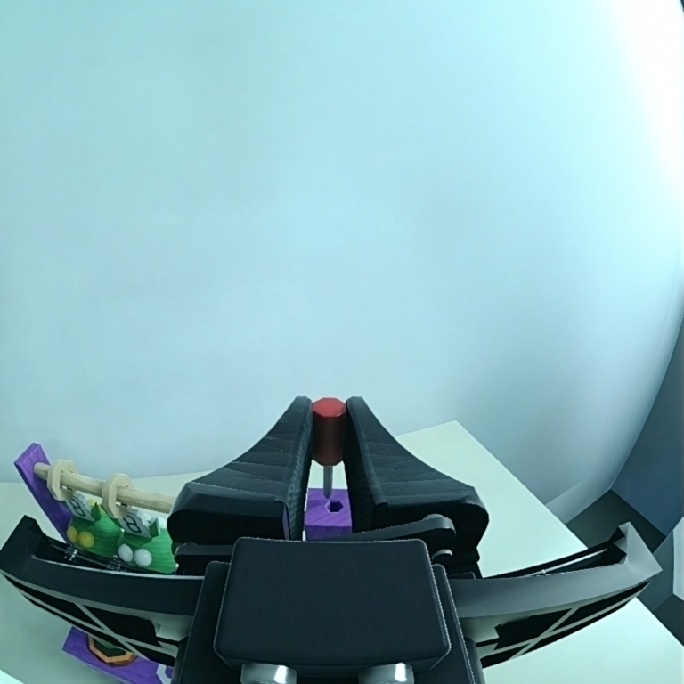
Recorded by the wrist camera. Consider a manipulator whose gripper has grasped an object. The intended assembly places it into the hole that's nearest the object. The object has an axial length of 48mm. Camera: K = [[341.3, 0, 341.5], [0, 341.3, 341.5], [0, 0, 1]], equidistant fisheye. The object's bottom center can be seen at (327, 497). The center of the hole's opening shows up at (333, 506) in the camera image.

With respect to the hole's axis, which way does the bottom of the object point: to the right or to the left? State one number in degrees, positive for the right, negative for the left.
-1.0

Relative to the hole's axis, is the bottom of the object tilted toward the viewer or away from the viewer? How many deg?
0.9 deg toward

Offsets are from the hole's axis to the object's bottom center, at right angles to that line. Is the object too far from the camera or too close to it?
Too far from the camera, by 2.9 mm.

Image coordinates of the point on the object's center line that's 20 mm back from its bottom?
(328, 464)

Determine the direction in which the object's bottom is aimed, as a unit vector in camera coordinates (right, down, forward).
[-0.04, 0.93, 0.37]

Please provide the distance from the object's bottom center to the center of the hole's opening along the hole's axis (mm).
2.7

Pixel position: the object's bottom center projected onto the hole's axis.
(333, 502)

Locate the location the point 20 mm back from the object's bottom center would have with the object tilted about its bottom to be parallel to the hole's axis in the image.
(327, 464)

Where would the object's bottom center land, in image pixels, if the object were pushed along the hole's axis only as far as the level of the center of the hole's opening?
(327, 501)

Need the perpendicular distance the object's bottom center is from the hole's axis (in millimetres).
3.9
